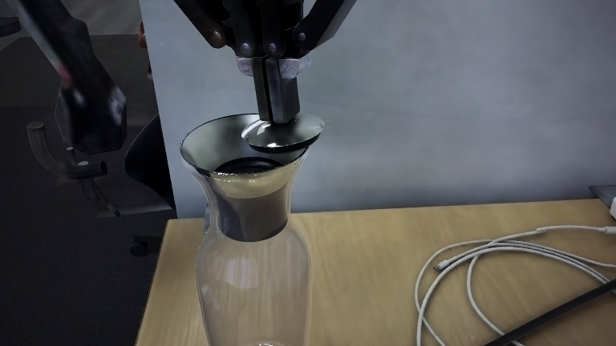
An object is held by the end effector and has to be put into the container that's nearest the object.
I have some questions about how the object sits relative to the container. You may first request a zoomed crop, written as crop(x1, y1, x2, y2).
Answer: crop(80, 0, 410, 330)
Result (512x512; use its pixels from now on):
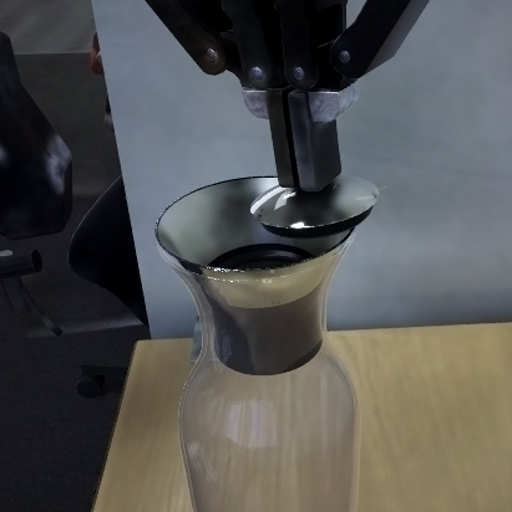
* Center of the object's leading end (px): (317,216)
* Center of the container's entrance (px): (256,219)
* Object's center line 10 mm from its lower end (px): (313,193)
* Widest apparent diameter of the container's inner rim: 193 px
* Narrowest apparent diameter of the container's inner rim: 91 px
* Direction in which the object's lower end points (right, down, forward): [0.12, 0.88, 0.46]
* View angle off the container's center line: 62 degrees
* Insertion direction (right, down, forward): [0.00, 0.84, 0.54]
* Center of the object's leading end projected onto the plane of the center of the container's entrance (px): (317,228)
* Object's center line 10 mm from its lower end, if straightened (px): (316,193)

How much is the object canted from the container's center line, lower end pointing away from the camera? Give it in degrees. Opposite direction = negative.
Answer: -5

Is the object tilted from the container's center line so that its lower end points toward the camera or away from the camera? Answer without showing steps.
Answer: Toward

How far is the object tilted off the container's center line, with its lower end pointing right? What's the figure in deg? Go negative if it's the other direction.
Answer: 6

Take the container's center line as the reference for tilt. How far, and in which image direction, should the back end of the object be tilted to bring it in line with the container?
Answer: 6° to the right

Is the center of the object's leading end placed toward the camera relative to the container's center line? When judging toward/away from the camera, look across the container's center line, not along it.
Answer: Yes

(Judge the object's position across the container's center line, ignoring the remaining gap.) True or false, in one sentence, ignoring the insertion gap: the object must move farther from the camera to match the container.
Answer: True, it must move farther from the camera.
